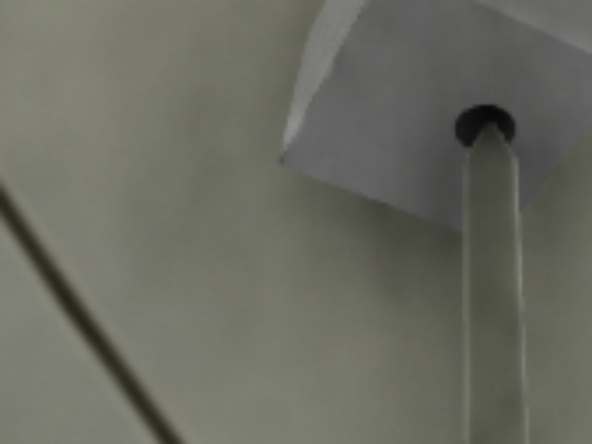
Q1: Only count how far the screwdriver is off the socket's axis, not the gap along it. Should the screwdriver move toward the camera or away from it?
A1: away

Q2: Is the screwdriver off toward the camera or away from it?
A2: toward

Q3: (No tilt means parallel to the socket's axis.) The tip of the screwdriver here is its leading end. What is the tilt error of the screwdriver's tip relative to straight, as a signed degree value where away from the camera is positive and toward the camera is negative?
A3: -4.1°

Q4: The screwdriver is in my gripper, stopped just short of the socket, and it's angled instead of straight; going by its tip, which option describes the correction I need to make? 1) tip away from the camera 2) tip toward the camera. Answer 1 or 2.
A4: 1

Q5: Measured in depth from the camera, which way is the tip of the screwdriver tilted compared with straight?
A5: Toward the camera
